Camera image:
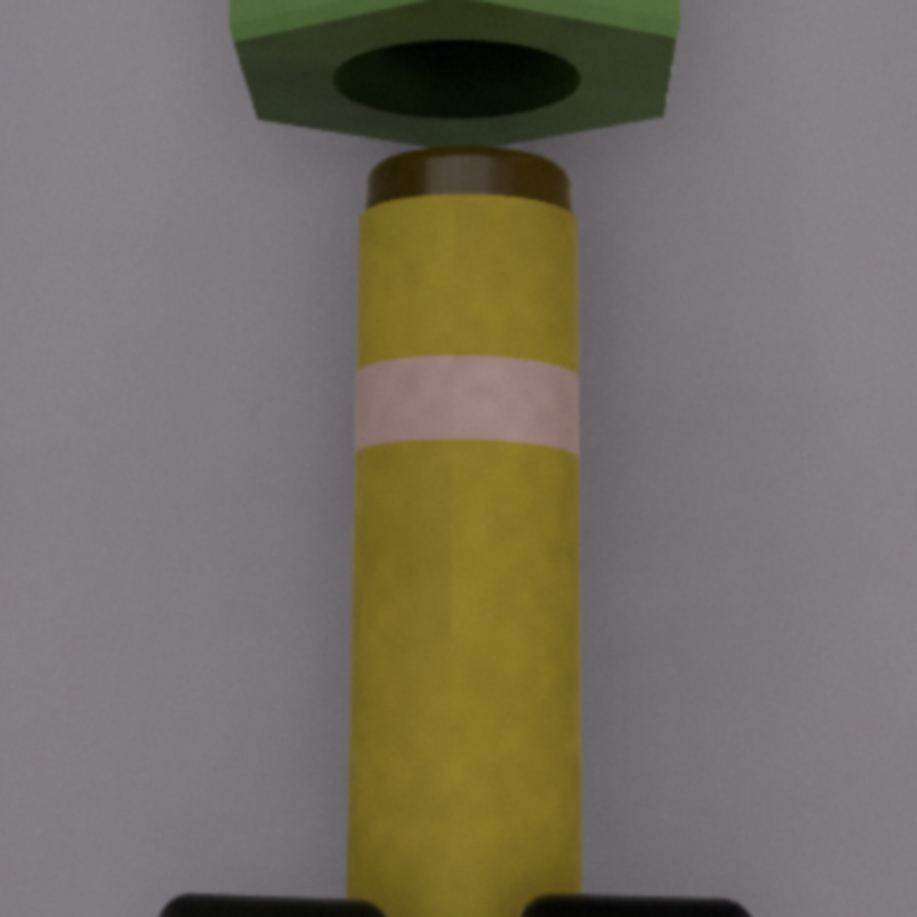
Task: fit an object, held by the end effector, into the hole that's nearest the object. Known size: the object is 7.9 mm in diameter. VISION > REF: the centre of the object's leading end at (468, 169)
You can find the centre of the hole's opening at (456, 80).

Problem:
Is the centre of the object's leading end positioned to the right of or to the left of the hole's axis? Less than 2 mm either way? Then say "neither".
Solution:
neither

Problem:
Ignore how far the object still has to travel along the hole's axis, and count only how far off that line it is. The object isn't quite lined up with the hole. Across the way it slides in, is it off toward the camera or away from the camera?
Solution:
away

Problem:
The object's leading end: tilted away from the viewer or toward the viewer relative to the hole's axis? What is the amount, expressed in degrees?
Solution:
toward, 1°

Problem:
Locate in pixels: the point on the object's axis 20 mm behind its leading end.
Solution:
(464, 736)

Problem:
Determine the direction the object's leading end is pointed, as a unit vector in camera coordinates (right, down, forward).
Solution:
[0.03, -0.95, 0.31]

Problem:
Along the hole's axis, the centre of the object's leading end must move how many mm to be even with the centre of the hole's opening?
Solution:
2.7 mm

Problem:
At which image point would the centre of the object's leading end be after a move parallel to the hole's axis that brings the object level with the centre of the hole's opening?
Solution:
(468, 100)

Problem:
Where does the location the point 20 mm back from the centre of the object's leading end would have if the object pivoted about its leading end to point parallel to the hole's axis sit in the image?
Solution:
(470, 735)

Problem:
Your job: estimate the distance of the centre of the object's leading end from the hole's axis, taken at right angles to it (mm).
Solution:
2.2 mm
